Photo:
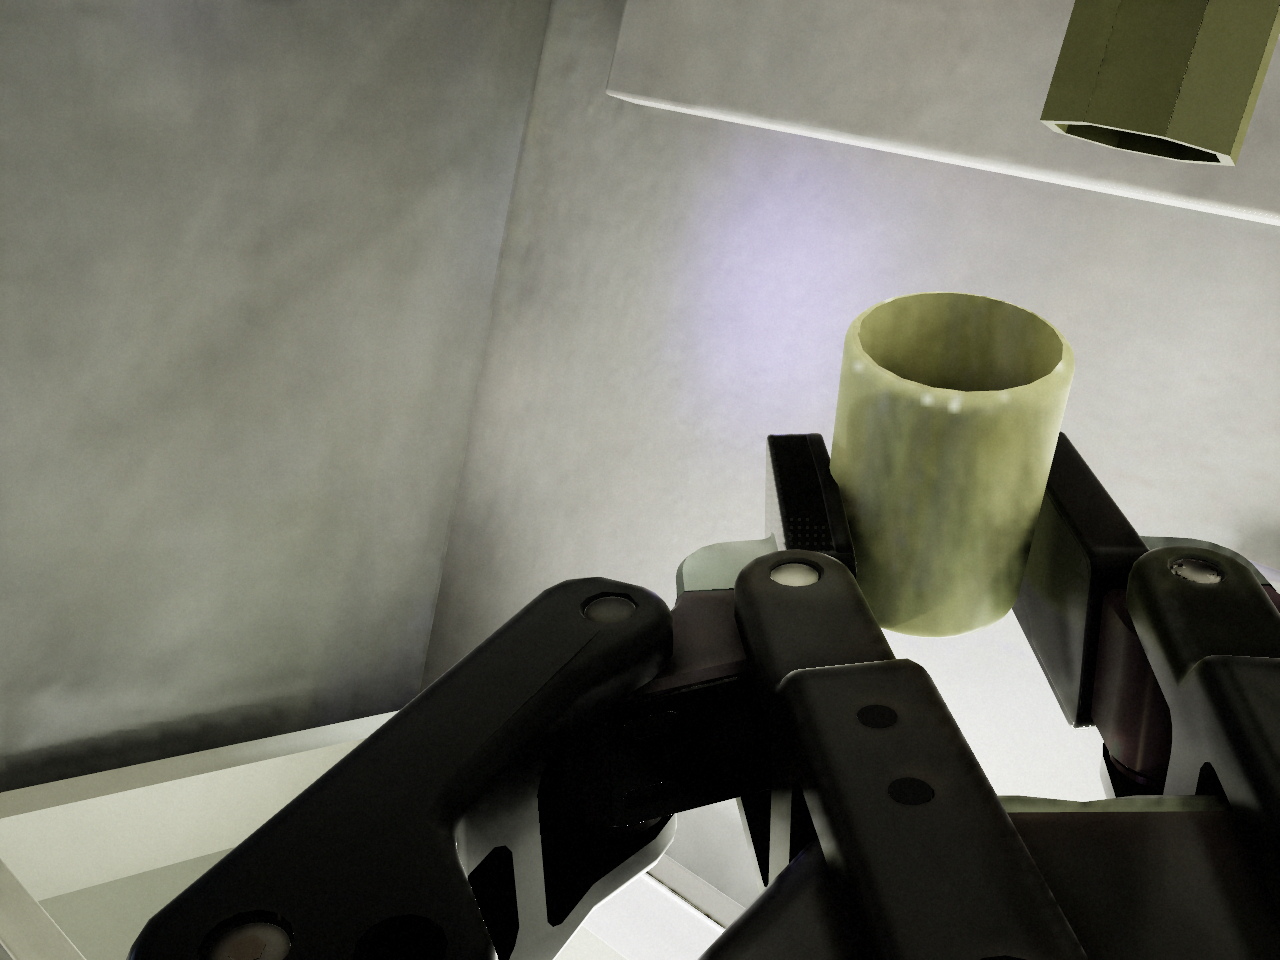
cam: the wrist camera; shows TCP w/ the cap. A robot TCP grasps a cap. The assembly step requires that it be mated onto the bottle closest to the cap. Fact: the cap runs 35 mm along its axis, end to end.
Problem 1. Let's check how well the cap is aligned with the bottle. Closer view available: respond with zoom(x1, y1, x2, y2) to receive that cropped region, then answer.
zoom(520, 90, 1280, 850)
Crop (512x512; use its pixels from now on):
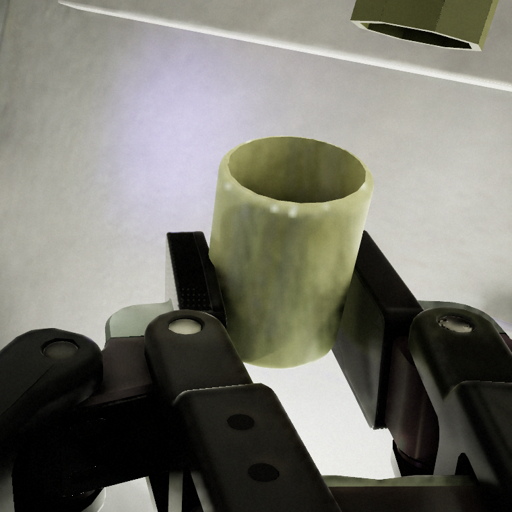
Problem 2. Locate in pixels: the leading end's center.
(296, 167)
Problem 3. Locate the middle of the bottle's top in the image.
(415, 35)
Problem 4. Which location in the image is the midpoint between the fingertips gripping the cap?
(260, 276)
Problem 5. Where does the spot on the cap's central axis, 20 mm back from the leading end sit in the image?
(281, 266)
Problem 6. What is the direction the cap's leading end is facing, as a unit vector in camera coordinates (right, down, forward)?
[-0.02, -0.81, -0.59]
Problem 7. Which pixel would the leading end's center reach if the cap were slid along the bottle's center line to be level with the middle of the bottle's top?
(340, 17)
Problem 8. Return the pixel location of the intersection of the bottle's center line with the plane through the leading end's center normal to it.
(368, 184)
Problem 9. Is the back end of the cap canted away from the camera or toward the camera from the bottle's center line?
Away
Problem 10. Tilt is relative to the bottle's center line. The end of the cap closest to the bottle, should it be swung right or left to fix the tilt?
It should be swung right.
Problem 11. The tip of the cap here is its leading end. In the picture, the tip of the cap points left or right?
left
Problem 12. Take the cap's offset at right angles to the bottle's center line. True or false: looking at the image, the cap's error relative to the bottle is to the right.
False
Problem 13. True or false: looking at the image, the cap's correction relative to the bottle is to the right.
True
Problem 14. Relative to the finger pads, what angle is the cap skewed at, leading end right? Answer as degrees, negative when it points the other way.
1
